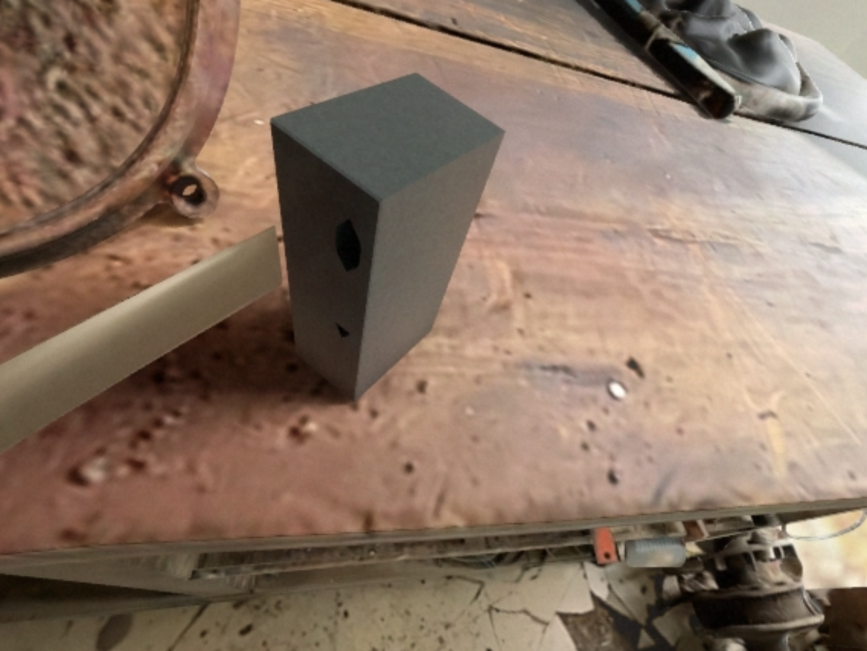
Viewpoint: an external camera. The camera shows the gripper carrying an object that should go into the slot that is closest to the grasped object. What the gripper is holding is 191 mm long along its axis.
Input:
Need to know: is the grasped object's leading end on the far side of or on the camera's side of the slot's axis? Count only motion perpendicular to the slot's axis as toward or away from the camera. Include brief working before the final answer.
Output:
Leading end at [278, 257], slot at [347, 247]
Gap along the axis ≈ 14.8 mm
Pushed straight in, it lands at [345, 220]
Its miss has a component of 11.9 px towards the camera
Scale that way ≈ 2.94 px/mm
Offset = 11.9 / 2.94 = 4.0 mm
Answer: Camera's side
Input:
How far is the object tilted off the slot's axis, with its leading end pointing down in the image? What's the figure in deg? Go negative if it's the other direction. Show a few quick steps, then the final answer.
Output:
Leading end at [278, 257]
30 mm back along its center line: [70, 370]
If it were straight, that would be at [72, 372]
The difference has a component of 2.8 px up in the image
At about 9.6 px/mm, that's 2.8 / 9.6 = 0.3 mm
Its back end leans asin(0.3 / 30) = 1° that way, so its leading end points down in the image
Answer: +1
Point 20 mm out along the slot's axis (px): [260, 300]
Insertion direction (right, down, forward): [0.57, -0.59, 0.57]
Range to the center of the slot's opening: 8.3 cm
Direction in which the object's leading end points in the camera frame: [0.58, -0.59, 0.57]
